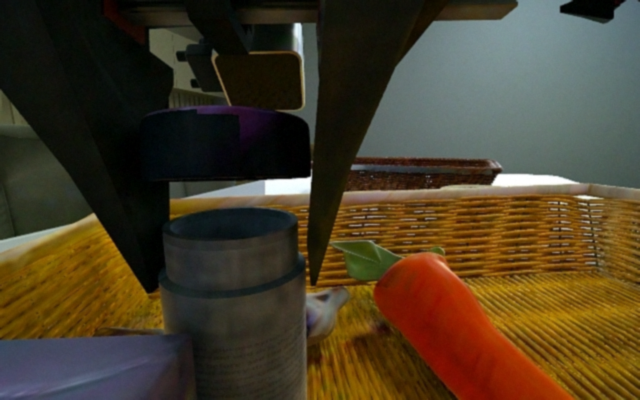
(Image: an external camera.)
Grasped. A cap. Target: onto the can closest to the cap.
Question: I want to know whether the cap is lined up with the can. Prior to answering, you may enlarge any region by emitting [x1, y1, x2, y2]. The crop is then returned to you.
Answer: [90, 20, 370, 300]
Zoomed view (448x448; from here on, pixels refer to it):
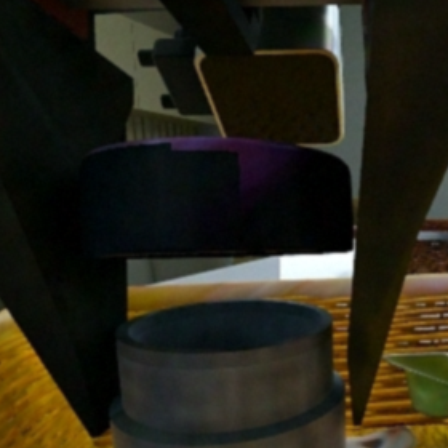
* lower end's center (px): (228, 255)
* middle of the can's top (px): (229, 320)
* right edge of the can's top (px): (332, 313)
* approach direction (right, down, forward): [0.00, 0.98, 0.19]
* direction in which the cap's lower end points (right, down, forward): [0.03, 1.00, 0.05]
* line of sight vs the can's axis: 76°
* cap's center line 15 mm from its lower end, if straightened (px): (223, 176)
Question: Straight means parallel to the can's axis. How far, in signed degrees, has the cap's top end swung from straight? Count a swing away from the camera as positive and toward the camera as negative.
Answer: +8°
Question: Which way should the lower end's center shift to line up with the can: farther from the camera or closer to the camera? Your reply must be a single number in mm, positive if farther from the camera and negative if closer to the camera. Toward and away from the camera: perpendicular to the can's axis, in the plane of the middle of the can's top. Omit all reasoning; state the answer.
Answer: -3
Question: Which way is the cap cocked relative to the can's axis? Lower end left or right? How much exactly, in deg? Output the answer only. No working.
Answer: left, 1°
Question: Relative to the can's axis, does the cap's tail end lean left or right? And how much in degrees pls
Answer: right, 1°
